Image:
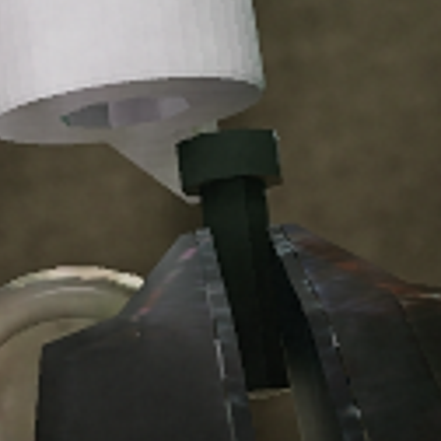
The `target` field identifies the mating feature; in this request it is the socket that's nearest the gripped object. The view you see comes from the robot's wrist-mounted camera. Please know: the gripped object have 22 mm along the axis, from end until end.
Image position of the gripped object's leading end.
x=227, y=140

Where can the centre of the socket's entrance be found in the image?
x=125, y=112

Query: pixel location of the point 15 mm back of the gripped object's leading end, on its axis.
x=248, y=314

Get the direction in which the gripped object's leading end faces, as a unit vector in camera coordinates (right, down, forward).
[-0.10, -0.96, 0.26]

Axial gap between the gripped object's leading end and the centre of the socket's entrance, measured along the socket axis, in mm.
4.2 mm

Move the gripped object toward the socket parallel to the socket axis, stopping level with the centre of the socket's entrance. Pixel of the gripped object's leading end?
x=220, y=94

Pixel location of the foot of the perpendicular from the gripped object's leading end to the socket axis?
x=131, y=158

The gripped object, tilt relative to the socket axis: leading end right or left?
right

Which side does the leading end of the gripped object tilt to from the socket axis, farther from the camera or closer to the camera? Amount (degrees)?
2 degrees farther

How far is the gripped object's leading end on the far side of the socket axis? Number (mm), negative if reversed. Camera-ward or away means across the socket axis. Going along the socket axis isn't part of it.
-2.3

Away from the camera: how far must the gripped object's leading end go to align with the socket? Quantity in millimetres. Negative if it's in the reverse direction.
2.3
